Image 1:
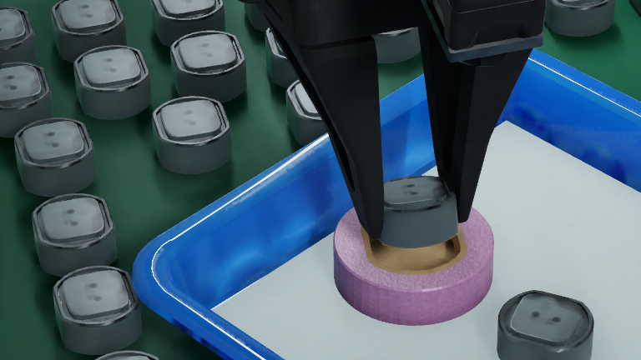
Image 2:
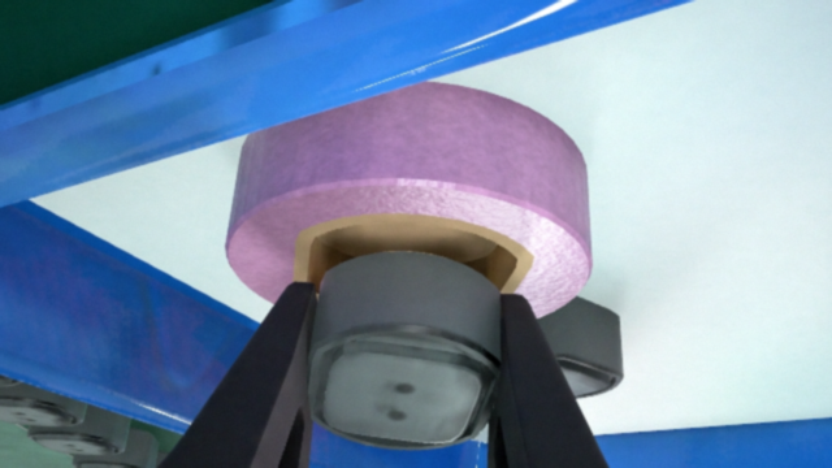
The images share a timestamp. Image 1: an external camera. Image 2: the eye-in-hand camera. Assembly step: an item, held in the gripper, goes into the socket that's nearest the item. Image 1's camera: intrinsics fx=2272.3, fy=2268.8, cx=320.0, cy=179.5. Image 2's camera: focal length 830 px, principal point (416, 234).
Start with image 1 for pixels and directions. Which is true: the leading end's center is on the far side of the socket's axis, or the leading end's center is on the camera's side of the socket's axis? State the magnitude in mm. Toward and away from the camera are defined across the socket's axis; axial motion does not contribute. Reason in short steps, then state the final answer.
Image 1: leading end at (416, 231), socket at (413, 238)
Image 2: leading end at (406, 314), socket at (408, 274)
Let g be the gap along the axis, d the offset away from image 1's camera, and s the offset to the right in image 1
s ≈ 0.9 mm
In image 1 it looks 2.0 mm out along the axis: 0.77 g + 0.63 d = 2.0
In image 2 it looks 5.4 mm out along the axis: 0.91 g - 0.39 d + 0.12 s = 5.4
Solving: g = 4.7 mm, d = -2.6 mm
Answer: camera's side, 2.6 mm

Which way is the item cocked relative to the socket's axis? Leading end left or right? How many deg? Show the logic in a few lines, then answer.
Leading end at (416, 231)
10 mm back along its center line: (413, 201)
If it were straight, that would be at (416, 205)
The difference has a component of 3.2 px left
At about 3.33 px/mm, that's 3.2 / 3.33 = 1.0 mm
Its tail end leans asin(1.0 / 10) = 6° that way, so its leading end points right
Answer: right, 6°

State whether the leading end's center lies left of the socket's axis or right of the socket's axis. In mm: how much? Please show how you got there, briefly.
Leading end at (416, 231), socket at (413, 238)
Gap along the axis ≈ 4.7 mm
Pushed straight in, it lands at (416, 243)
Its miss has a component of 3.0 px right
Scale that way ≈ 3.29 px/mm
Offset = 3.0 / 3.29 = 0.9 mm
Answer: right, 0.9 mm

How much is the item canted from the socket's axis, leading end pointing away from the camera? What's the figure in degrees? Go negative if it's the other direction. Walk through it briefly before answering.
If it were straight, the item would be seen about 51° from end-on
It's seen about 67° from end-on
Its tail end leans 67 - 51 = 16° away from the camera, so its leading end points towards the camera
Answer: -16
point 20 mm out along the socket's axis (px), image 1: (413, 186)
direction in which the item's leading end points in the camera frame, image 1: [0.10, 0.92, 0.37]
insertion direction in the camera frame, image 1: [0.02, 0.79, 0.61]
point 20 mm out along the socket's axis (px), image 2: (400, 421)
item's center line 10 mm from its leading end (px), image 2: (402, 376)
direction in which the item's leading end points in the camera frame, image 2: [0.05, -0.72, 0.69]
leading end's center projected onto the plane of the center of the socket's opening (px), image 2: (408, 282)

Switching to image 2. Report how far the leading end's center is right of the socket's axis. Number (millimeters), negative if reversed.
0.1
